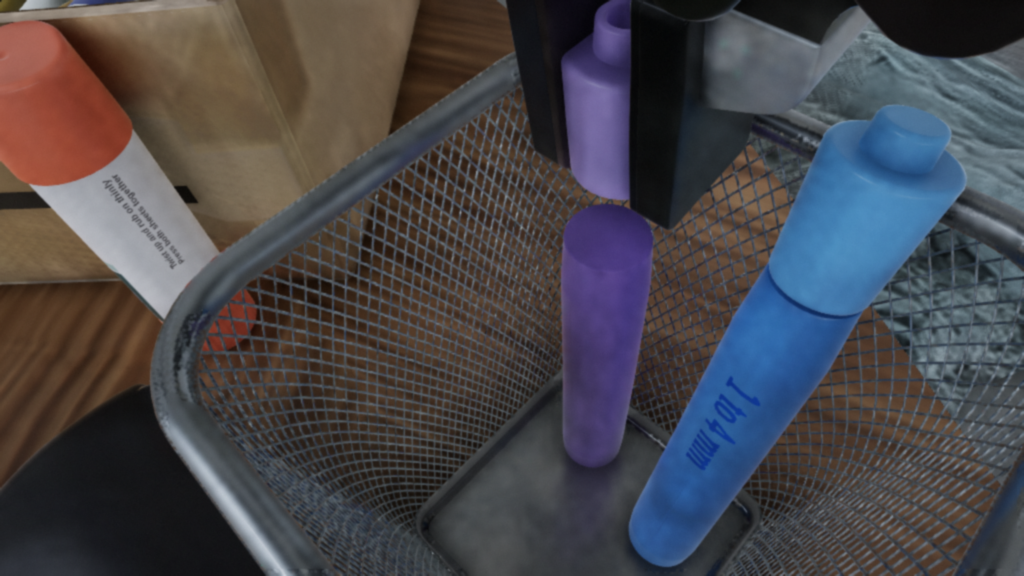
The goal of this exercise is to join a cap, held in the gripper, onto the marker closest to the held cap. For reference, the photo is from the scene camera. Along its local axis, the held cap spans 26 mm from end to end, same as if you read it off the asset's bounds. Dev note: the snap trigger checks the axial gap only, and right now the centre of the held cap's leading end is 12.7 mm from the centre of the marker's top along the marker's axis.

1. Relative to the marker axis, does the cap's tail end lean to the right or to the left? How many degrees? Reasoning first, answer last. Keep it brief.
Leading end at [619, 166]
20 mm back along its center line: [628, 56]
If it were straight, that would be at [631, 56]
The difference has a component of 3.8 px to the left
At about 7.5 px/mm, that's 3.8 / 7.5 = 0.5 mm
Its tail end leans asin(0.5 / 20) = 1° that way, so its leading end points to the right
So: left, 1°
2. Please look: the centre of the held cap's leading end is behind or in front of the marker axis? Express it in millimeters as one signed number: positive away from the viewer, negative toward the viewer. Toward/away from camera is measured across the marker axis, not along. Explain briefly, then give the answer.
Leading end at [619, 166], marker at [608, 236]
Gap along the axis ≈ 12.7 mm
Pushed straight on, it lands at [613, 218]
Its miss has a component of 17.6 px away from the viewer
Scale that way ≈ 4.32 px/mm
Offset = 17.6 / 4.32 = 4.1 mm
So: 4.1
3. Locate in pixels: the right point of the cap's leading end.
[670, 169]
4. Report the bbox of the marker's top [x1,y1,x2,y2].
[563, 203, 653, 272]
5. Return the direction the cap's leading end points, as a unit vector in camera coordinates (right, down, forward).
[0.08, 0.58, 0.81]
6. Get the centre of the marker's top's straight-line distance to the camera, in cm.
11.0 cm
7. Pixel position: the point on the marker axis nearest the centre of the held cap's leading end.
[613, 183]
